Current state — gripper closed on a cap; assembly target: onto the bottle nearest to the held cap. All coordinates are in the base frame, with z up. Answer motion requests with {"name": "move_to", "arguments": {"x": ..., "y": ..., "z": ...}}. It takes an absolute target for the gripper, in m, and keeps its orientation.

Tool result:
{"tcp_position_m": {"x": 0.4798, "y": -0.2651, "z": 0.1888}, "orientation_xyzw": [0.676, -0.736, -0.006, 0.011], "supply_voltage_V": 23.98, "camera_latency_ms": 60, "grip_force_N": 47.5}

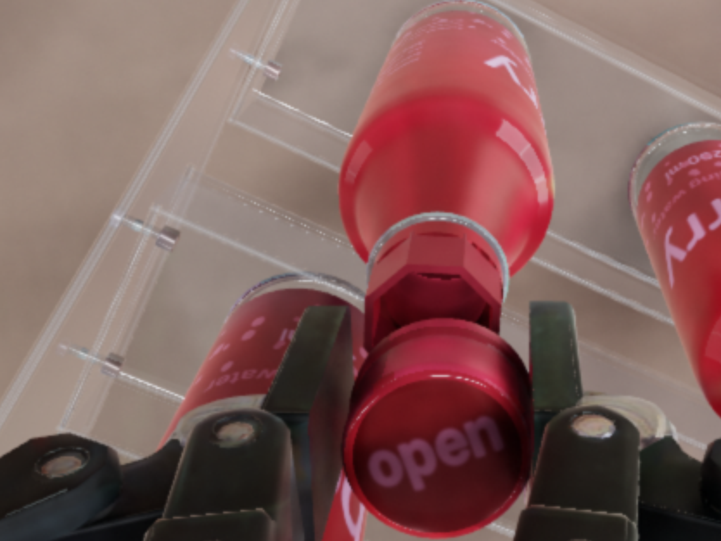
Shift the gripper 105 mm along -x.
{"name": "move_to", "arguments": {"x": 0.3748, "y": -0.2651, "z": 0.1888}}
